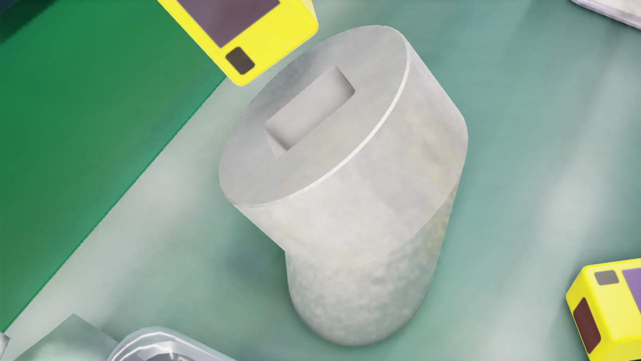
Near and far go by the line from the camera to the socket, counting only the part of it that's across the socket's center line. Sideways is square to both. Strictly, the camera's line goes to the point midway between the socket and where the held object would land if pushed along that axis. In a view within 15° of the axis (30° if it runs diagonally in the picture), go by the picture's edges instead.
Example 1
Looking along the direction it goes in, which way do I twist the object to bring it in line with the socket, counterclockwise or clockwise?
Twist it 9° counterclockwise.

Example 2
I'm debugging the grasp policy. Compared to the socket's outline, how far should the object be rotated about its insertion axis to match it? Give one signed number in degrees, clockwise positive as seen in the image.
-9°

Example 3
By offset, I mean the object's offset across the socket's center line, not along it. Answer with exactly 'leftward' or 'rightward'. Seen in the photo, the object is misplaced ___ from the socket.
rightward

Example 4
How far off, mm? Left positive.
-5.7 mm

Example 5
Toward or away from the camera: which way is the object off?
Away from the camera

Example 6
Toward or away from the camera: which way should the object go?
Toward the camera
